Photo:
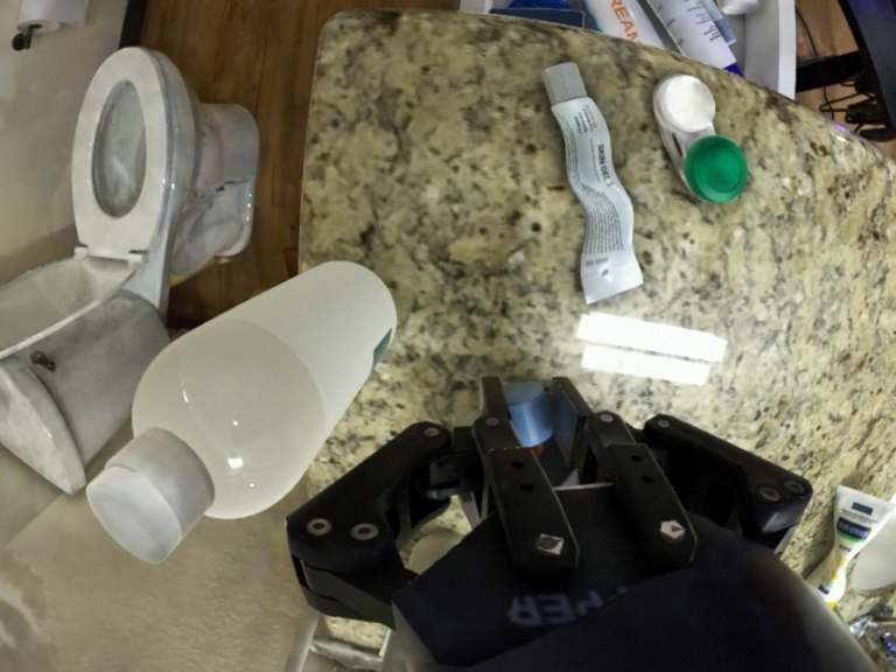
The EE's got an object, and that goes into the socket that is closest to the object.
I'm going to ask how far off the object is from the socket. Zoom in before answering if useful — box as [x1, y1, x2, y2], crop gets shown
[470, 350, 610, 490]
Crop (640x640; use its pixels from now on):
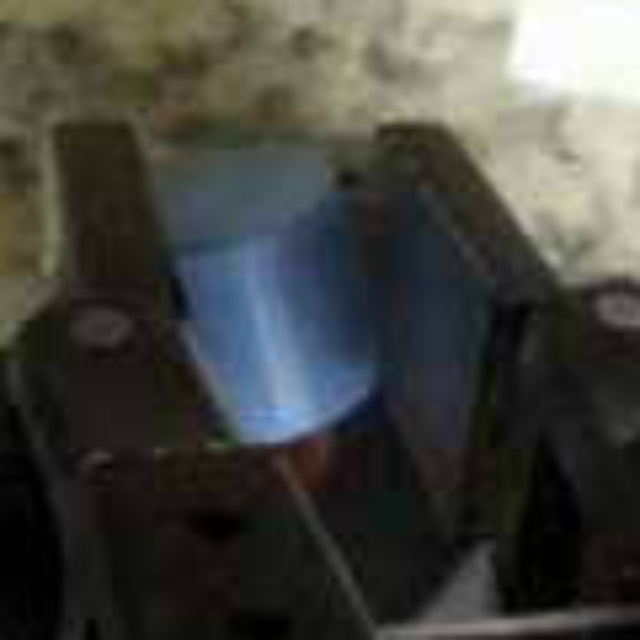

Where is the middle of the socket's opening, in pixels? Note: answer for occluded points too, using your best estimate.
(216, 462)

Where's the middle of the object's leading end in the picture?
(273, 383)

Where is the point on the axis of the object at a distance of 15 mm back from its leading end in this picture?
(236, 241)

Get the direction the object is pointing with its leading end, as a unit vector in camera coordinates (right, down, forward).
[0.29, 0.92, 0.24]

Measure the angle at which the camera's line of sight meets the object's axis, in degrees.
60 deg

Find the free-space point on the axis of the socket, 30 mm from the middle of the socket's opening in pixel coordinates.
(142, 193)

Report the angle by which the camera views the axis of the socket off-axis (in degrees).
55 deg

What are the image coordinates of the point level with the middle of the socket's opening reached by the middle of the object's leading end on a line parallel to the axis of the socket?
(292, 460)

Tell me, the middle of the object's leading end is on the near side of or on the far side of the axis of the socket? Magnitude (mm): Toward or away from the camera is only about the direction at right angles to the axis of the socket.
Near side, 3 mm

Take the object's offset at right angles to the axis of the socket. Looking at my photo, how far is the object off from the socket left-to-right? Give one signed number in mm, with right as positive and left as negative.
+7 mm

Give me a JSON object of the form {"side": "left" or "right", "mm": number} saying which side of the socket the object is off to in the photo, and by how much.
{"side": "right", "mm": 7}

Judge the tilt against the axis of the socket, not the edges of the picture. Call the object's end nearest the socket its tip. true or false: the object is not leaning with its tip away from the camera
true
